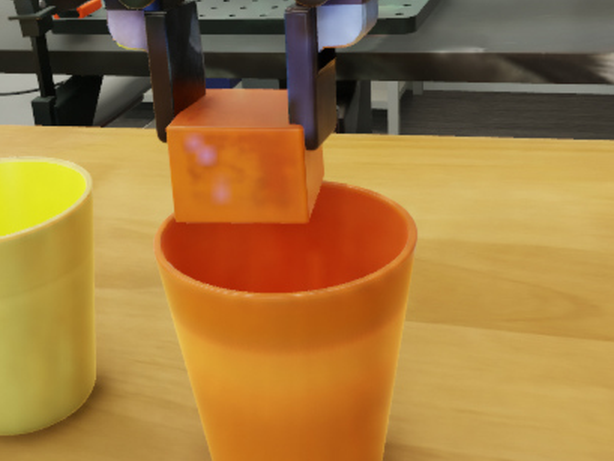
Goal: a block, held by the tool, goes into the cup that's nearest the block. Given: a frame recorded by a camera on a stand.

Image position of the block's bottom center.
[253, 198]
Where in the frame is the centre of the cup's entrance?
[282, 231]
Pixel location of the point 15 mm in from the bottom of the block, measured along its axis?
[249, 149]
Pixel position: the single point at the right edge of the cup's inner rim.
[407, 222]
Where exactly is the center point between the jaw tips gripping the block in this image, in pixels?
[246, 139]
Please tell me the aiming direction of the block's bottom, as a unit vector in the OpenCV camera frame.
[0.10, 0.93, 0.36]
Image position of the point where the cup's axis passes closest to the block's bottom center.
[280, 192]
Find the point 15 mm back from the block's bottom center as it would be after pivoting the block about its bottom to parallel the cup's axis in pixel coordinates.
[249, 150]
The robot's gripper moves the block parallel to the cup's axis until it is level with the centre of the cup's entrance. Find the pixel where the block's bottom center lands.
[256, 237]
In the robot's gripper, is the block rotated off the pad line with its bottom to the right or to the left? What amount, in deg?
right, 0.2°
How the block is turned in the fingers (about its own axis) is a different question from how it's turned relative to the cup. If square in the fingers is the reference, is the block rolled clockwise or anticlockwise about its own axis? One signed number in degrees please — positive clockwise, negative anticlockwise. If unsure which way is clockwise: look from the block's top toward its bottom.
-9.8
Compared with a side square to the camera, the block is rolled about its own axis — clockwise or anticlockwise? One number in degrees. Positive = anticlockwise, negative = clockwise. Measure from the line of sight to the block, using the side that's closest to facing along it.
-11.7
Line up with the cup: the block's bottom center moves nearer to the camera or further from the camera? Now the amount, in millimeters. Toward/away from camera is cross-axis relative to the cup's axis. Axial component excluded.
further, 3 mm
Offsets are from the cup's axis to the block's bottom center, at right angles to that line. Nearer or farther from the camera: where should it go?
farther
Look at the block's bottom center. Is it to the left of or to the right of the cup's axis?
left
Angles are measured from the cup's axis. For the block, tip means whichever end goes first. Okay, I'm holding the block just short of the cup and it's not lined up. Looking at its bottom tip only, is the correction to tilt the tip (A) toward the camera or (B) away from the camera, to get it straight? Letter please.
B
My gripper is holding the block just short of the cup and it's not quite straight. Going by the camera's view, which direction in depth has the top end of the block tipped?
Away from the camera
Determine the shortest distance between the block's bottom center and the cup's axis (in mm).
8 mm
